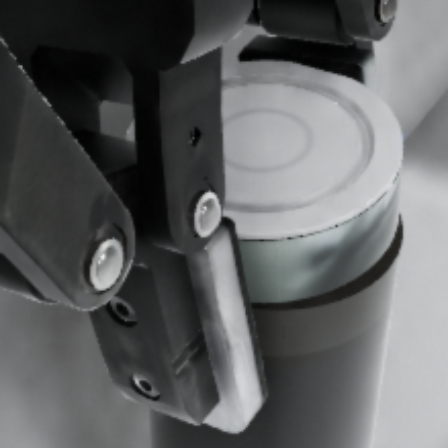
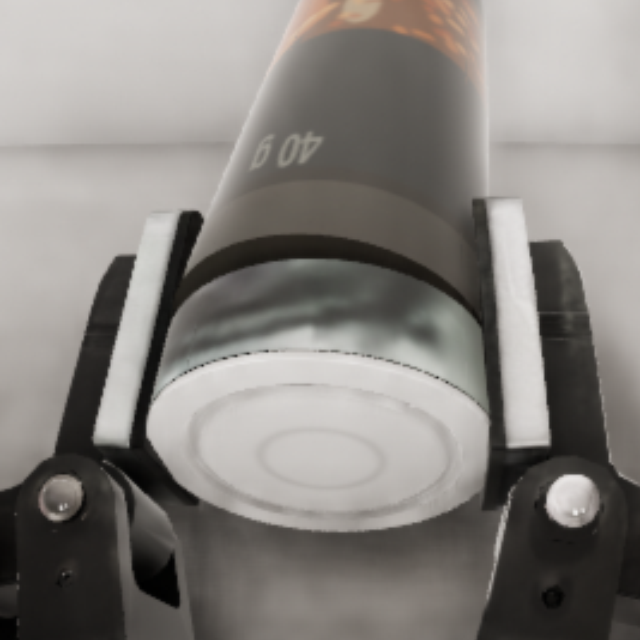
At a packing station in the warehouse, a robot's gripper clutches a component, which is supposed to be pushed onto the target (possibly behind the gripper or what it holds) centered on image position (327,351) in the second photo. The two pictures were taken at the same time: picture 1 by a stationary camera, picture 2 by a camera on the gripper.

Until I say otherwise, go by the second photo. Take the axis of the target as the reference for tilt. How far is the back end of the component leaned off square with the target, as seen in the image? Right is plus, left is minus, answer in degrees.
5°
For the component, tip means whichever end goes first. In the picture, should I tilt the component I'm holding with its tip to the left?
No
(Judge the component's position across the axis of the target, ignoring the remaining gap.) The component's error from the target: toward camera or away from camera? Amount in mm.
Away from camera, 0.9 mm.
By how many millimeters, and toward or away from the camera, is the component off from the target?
0.9 mm away from the camera.
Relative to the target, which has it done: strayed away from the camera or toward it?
away
